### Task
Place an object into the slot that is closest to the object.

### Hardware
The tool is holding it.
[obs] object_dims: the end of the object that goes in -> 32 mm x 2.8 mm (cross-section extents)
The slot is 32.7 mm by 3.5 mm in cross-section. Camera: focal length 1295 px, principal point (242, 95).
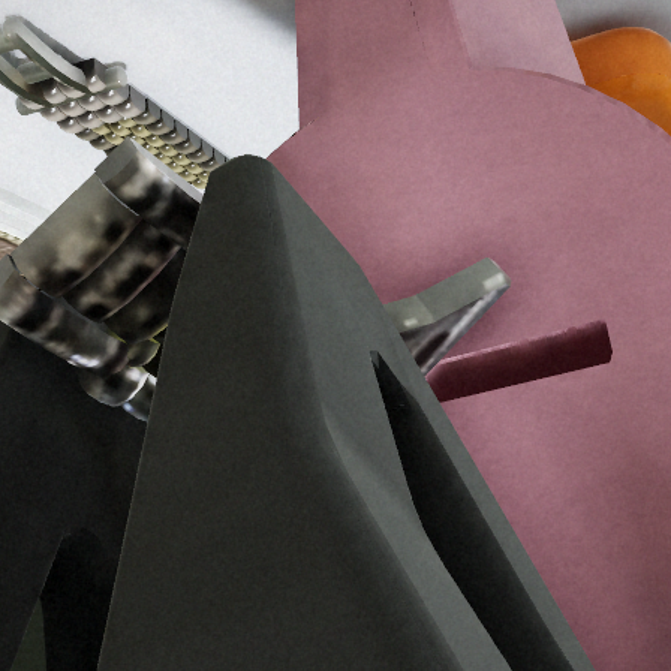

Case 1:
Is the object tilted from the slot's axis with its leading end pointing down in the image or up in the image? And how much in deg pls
down, 4 degrees

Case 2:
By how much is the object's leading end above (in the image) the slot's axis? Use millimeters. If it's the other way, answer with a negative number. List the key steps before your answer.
Leading end at (370, 416), slot at (425, 384)
Gap along the axis ≈ 6.9 mm
Pushed straight in, it lands at (409, 428)
Its miss has a component of 46.3 px down in the image
Scale that way ≈ 11.97 px/mm
Offset = 46.3 / 11.97 = 3.9 mm
Answer: -3.9

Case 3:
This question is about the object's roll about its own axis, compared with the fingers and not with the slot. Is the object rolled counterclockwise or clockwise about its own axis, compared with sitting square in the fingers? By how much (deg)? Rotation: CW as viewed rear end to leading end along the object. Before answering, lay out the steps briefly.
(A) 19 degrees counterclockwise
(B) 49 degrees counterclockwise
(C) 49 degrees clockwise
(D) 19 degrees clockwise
Across its leading end, its midline runs from (241, 552) to (505, 274)
Square in the fingers, that would run from (222, 498) to (536, 324)
So it's rolled about 19° counterclockwise
Answer: A

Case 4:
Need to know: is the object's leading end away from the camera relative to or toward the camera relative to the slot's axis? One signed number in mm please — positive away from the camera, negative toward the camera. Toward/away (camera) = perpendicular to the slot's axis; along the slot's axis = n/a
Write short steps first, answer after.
Leading end at (370, 416), slot at (425, 384)
Gap along the axis ≈ 6.9 mm
Pushed straight in, it lands at (409, 428)
Its miss has a component of 3.9 px away from the camera
Scale that way ≈ 10.64 px/mm
Offset = 3.9 / 10.64 = 0.4 mm
Answer: 0.4

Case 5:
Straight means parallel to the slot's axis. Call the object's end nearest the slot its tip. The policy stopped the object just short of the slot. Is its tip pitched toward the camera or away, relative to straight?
Its tip is pitched toward the camera.

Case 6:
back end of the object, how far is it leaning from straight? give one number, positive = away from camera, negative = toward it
+8°

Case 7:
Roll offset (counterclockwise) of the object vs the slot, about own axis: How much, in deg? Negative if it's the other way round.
32

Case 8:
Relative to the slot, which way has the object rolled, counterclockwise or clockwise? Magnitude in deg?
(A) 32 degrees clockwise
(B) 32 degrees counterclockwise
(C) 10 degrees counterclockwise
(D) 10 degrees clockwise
B

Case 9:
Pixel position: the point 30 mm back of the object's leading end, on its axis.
(115, 299)

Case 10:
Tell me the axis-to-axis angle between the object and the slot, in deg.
9 degrees
